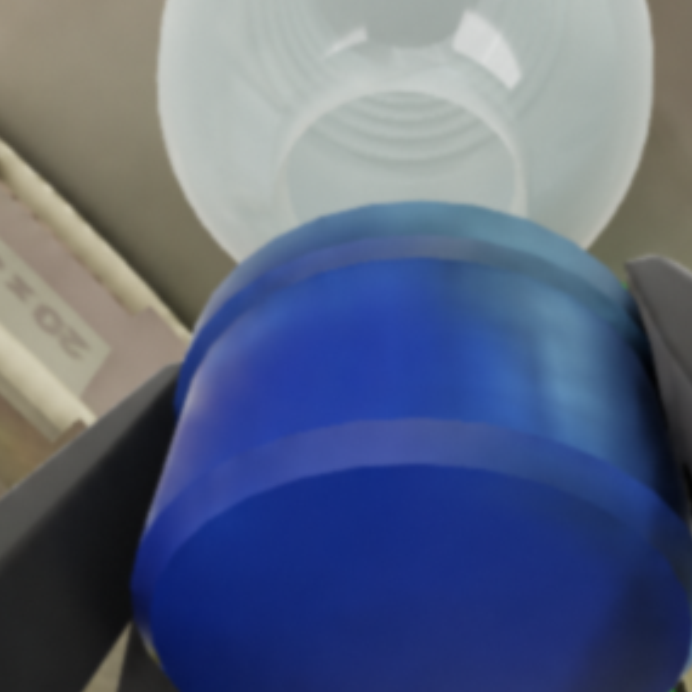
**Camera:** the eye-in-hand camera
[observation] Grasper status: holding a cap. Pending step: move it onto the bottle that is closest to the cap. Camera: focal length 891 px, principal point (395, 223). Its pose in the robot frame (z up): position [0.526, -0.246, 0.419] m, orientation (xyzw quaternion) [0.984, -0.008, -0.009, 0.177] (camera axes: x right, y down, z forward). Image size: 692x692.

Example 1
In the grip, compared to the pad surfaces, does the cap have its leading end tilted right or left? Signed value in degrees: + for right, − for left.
1
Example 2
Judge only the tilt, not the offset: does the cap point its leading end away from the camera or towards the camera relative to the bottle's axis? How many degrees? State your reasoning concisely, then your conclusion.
If it were straight, the cap would be seen about 32° from end-on
It's seen about 44° from end-on
Its back end leans 44 - 32 = 12° away from the camera, so its leading end points towards the camera
Answer: towards, 12°
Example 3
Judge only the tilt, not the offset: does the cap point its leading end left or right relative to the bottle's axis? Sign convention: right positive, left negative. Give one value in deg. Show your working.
Leading end at (420, 400)
20 mm back along its center line: (418, 650)
If it were straight, that would be at (424, 597)
The difference has a component of 5.5 px left
At about 17.97 px/mm, that's 5.5 / 17.97 = 0.3 mm
Its back end leans asin(0.3 / 20) = 1° that way, so its leading end points right
Answer: 1
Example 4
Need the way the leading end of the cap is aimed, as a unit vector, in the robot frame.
[0.02, 0.21, -0.98]
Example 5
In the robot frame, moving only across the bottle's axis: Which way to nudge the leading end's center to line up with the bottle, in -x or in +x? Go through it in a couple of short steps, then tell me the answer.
Move right ≈ -1.9 mm, along [1.00, -0.02, 0.00]
Move away from the camera ≈ -5.1 mm, along [-0.02, -1.00, 0.00]
x: -1.9 × 1.0 + -5.1 × -0.02 = -1.8 mm
Answer: -x
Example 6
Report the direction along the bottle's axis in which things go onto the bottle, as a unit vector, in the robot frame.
[0.00, 0.00, -1.00]
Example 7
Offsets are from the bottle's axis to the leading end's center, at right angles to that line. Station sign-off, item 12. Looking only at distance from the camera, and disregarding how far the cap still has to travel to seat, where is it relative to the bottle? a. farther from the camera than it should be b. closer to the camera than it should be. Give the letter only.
a
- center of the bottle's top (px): (399, 217)
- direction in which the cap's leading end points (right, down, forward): [0.03, -0.54, 0.84]
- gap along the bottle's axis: 26.5 mm
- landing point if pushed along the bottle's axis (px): (418, 263)
